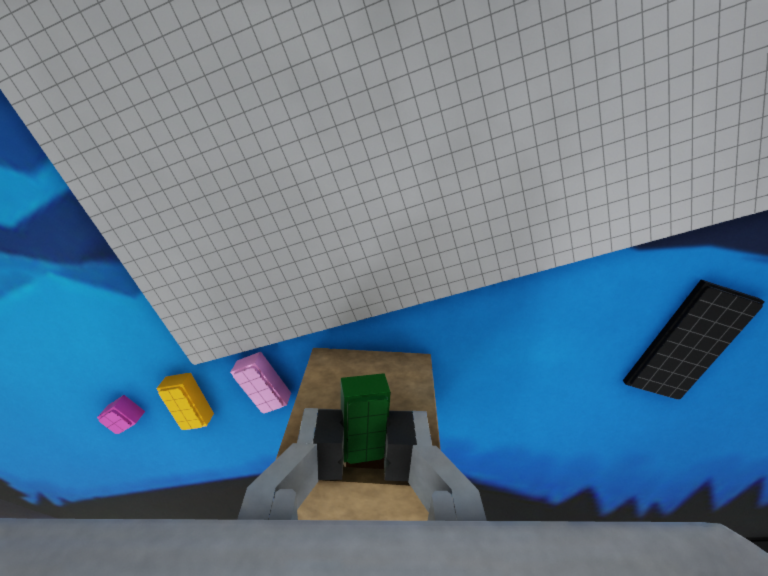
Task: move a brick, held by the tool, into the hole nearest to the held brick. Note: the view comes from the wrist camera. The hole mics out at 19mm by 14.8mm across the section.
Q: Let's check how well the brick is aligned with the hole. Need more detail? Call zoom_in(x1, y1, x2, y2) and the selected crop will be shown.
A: zoom_in(290, 350, 440, 500)
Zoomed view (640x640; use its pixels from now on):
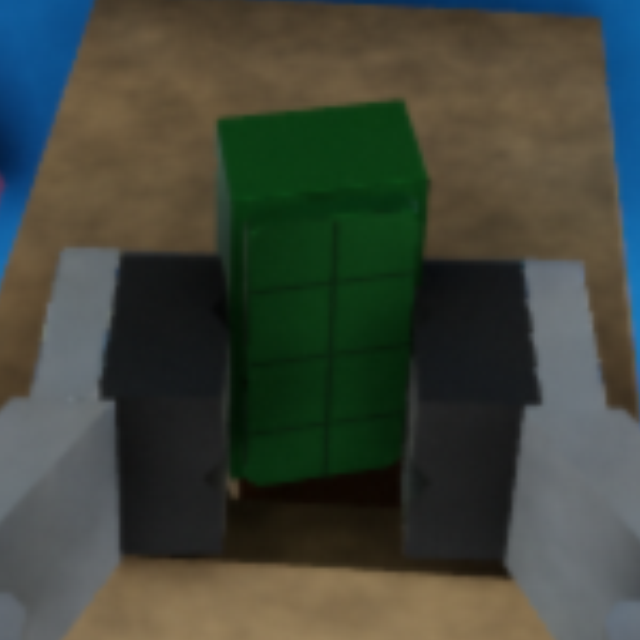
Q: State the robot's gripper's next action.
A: Roll the brick 15 degrees clockwise, as seen from its tail end. Shift the brick 1.7 mm to the right and 2.6 mm further from the camera. Then guide it straight in.
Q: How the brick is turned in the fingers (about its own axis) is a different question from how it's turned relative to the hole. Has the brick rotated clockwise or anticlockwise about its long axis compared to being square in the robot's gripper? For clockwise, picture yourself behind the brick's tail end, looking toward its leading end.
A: Anticlockwise
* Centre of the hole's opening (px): (331, 433)
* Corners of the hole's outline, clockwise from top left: (237, 362), (438, 374), (434, 510), (216, 497)
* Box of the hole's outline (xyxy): [216, 362, 438, 510]
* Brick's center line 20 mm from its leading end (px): (319, 265)
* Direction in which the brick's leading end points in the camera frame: [-0.05, 0.88, 0.47]
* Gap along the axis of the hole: 3.2 mm
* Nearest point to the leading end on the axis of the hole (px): (332, 408)
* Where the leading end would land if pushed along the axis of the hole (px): (312, 457)
